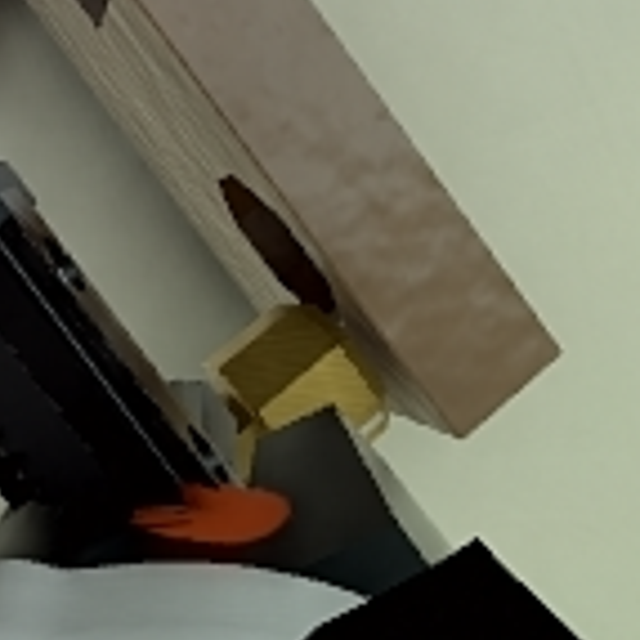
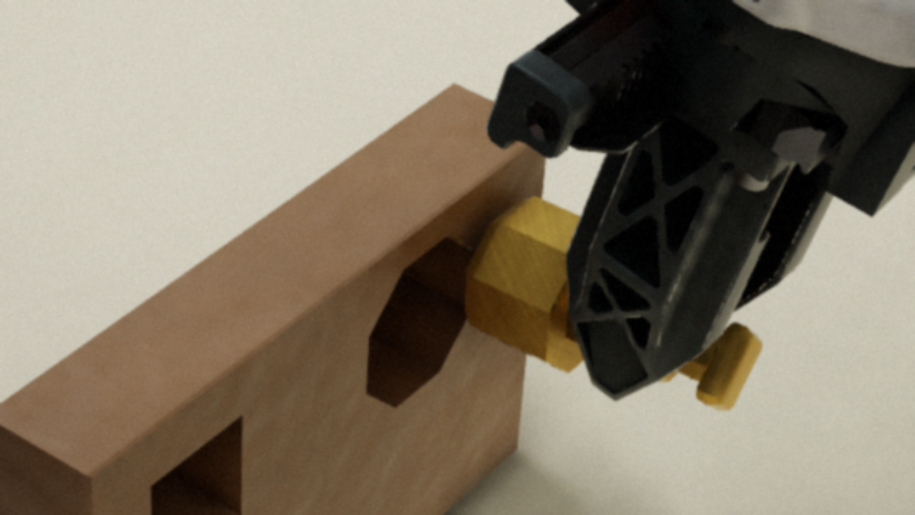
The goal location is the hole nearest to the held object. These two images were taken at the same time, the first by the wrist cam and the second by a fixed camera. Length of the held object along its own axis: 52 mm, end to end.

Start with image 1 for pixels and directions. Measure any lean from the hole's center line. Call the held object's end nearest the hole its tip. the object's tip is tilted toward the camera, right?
no

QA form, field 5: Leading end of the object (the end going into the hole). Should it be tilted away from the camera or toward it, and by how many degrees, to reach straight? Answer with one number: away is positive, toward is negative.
-2°

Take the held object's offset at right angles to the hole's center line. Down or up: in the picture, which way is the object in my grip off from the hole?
down
